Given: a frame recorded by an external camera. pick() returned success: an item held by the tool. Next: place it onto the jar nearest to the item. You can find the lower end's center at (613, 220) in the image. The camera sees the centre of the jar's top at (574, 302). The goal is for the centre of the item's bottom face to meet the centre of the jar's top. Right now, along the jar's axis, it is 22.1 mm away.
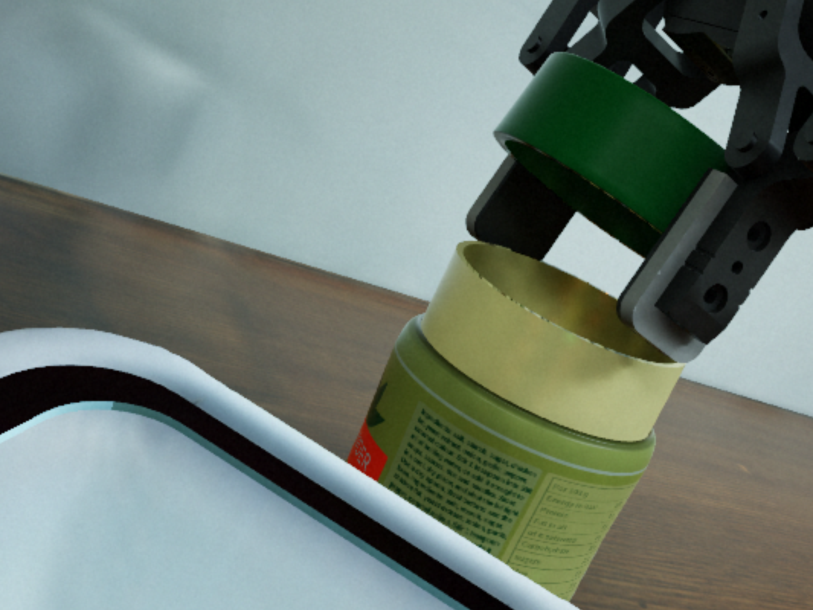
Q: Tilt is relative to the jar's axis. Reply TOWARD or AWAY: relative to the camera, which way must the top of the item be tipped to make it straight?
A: TOWARD

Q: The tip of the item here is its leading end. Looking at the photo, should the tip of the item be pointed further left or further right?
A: It should be pointed further right.

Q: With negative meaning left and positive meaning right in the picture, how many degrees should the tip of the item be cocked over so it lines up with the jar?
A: 8°

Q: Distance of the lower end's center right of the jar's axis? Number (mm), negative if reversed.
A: 0
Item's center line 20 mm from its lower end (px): (661, 150)
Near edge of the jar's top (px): (560, 329)
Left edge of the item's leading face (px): (492, 134)
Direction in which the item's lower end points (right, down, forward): [-0.56, 0.83, 0.00]
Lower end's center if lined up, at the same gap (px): (615, 220)
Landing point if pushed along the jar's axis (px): (573, 302)
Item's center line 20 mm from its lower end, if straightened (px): (652, 143)
